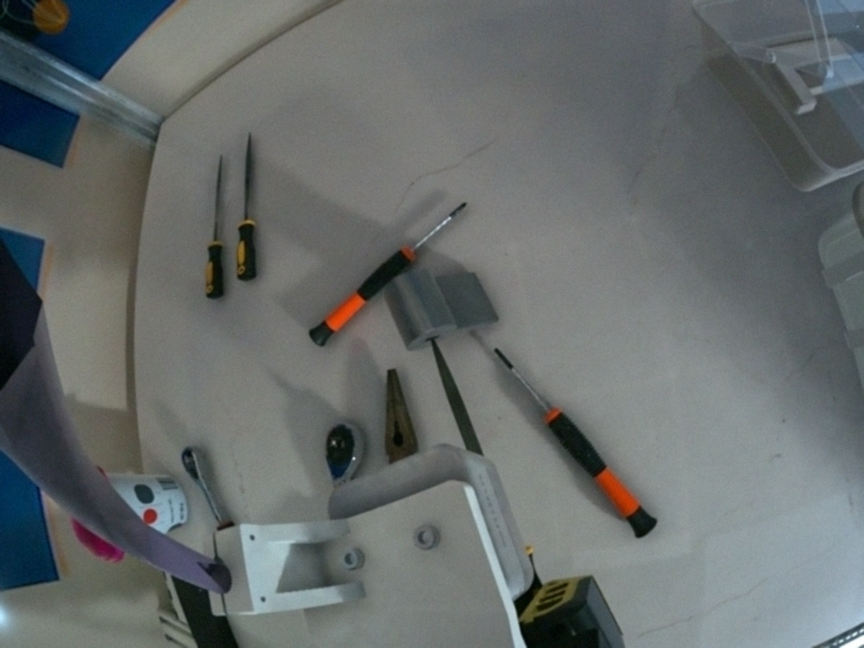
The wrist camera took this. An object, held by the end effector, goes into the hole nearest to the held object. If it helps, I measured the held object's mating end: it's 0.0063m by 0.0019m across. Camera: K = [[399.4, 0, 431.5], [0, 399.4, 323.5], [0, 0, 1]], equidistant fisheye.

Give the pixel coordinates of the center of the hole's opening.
(432, 338)

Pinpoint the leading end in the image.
(432, 339)

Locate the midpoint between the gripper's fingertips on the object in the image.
(533, 596)

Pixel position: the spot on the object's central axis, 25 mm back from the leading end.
(448, 382)

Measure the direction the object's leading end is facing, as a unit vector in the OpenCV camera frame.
[-0.32, -0.84, 0.43]

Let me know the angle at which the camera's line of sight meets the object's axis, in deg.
66

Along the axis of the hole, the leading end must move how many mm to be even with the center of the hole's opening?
2 mm

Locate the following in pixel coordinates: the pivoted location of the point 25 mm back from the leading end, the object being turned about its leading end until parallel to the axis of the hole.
(452, 382)

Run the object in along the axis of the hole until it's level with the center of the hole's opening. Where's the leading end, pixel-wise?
(430, 336)

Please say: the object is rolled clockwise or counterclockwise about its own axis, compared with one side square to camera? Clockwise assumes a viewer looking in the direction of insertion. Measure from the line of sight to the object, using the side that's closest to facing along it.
Clockwise

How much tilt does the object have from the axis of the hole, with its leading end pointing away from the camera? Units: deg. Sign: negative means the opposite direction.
9

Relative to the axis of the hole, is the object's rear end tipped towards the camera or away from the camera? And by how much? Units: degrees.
9° towards

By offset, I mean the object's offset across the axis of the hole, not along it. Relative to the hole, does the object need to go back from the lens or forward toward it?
Back from the lens, 6 mm.

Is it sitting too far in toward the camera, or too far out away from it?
Too far in toward the camera

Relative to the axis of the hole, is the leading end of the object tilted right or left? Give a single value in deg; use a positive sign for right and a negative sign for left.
4

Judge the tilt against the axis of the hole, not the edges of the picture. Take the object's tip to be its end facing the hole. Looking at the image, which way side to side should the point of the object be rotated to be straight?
Left

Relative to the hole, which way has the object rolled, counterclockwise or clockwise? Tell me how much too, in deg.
Can't tell exactly from this view: probably between 10° clockwise and 30° counterclockwise. A closer look or another angle would help.

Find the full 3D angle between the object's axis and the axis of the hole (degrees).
10
